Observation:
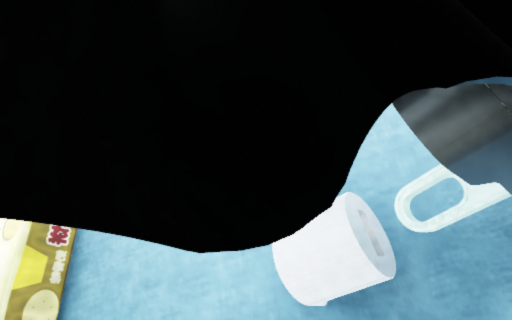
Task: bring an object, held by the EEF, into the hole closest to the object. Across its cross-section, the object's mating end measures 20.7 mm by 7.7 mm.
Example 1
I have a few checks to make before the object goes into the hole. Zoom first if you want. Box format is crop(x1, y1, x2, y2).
crop(310, 150, 480, 320)
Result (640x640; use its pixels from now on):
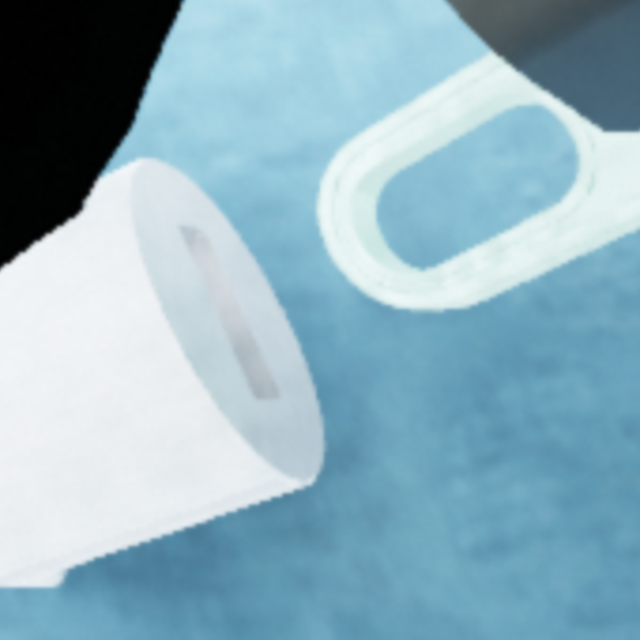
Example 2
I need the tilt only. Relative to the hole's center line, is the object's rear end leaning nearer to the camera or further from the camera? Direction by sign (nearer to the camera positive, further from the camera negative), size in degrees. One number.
+9
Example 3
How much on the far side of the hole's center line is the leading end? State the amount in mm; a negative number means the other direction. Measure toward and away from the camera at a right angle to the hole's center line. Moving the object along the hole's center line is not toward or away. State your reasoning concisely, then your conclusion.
Leading end at [343, 256], hole at [228, 310]
Gap along the axis ≈ 14.9 mm
Pushed straight in, it lands at [227, 307]
Its miss has a component of 0.2 px nearer to the camera
Scale that way ≈ 2.64 px/mm
Offset = 0.2 / 2.64 = 0.1 mm
Answer: -0.1
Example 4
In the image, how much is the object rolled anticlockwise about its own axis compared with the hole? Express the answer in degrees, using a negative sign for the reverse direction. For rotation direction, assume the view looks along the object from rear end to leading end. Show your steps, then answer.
Across its leading end, its midline runs from [319, 215] to [367, 300]
Matched to the hole, that would run from [319, 215] to [367, 300]
So it's rolled about 0°
Answer: 0
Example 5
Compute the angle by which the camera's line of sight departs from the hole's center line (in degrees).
72
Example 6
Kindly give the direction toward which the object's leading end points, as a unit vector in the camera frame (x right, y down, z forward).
[-0.59, 0.56, 0.58]
